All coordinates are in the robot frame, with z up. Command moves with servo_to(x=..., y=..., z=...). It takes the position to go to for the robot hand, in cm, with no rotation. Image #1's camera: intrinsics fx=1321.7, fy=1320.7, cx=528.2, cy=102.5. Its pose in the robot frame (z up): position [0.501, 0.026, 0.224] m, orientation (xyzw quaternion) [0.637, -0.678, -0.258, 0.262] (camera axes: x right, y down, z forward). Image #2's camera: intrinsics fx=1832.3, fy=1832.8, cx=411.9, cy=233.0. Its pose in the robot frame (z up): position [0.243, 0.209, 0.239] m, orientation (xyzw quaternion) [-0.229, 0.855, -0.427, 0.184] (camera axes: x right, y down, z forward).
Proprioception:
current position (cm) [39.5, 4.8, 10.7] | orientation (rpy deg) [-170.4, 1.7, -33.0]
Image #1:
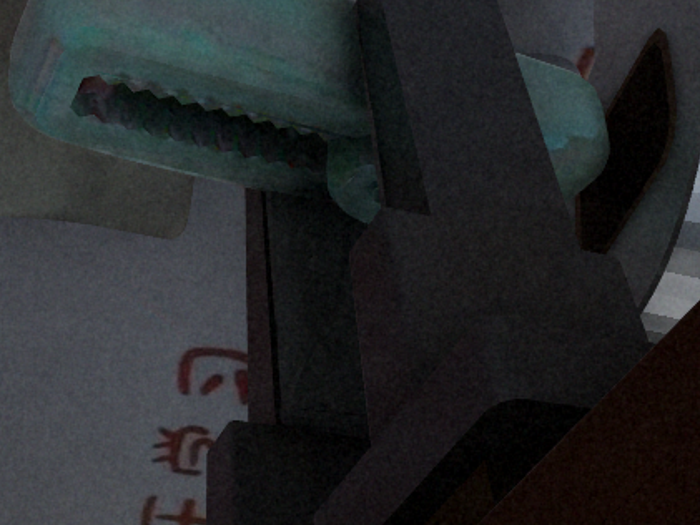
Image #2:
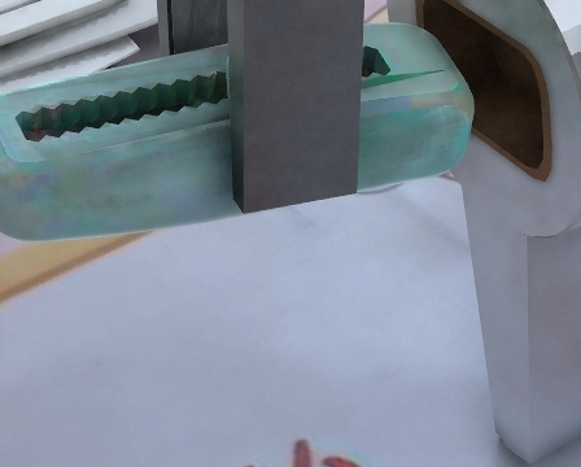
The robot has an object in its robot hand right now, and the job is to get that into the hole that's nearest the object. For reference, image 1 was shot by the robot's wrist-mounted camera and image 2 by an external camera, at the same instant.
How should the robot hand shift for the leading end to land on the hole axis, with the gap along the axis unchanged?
servo_to(x=39.6, y=4.7, z=10.5)
